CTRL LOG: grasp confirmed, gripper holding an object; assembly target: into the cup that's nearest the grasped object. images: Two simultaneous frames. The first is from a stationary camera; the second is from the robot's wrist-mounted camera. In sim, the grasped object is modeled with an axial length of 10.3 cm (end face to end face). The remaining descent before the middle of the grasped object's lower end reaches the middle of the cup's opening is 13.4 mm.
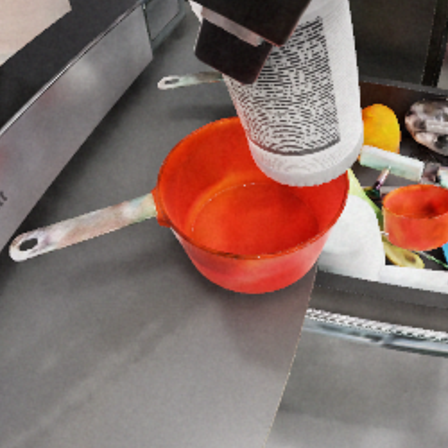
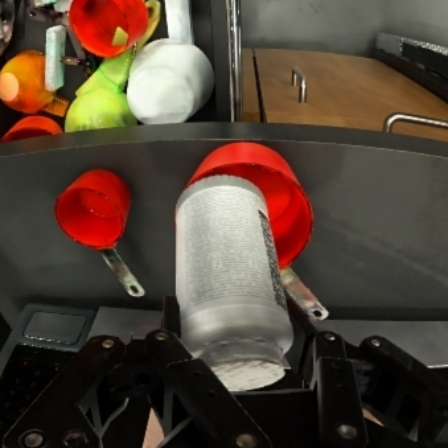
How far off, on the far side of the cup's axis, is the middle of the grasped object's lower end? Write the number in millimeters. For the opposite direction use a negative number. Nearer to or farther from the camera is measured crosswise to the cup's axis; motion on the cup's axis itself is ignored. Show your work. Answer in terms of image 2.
Image 2: leading end at (220, 206), cup at (243, 226)
Image 1: leading end at (307, 143), cup at (251, 175)
Let g be the gap along the axis, d the offset away from image 2's camera, and s the offset to the right in image 2
s ≈ -15.2 mm
In image 2 it looks -11.3 mm out along the axis: 0.6 g + 0.8 d + 0.04 s = -11.3
In image 1 it looks 27.1 mm across the axis (right is positive): -0.94 d - 0.35 s = 27.1
Solving: g = 13.1 mm, d = -23.2 mm
Answer: -23.2
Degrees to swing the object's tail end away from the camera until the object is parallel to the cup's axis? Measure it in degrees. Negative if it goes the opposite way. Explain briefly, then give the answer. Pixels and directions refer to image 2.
If it were straight, the object would be seen about 34° from end-on
It's seen about 44° from end-on
Its tail end leans 44 - 34 = 10° away from the camera, so its leading end points toward the camera
Answer: -10
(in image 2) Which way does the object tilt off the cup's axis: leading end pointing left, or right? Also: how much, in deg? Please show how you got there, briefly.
Leading end at (220, 206)
50 mm back along its center line: (228, 277)
If it were straight, that would be at (213, 265)
The difference has a component of 15.6 px right
At about 2.05 px/mm, that's 15.6 / 2.05 = 7.6 mm
Its tail end leans asin(7.6 / 50) = 9° that way, so its leading end points left
Answer: Left, 9°
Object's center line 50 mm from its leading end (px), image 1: (287, 57)
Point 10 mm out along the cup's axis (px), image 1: (251, 160)
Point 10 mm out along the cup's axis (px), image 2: (243, 236)
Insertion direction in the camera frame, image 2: [0.13, -0.69, 0.71]
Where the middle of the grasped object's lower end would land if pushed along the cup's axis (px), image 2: (222, 195)
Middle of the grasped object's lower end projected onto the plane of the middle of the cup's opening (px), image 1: (305, 163)
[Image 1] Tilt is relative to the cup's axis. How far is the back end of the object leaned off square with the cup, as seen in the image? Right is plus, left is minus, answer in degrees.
-12°
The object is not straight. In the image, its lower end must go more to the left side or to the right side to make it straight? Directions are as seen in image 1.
left
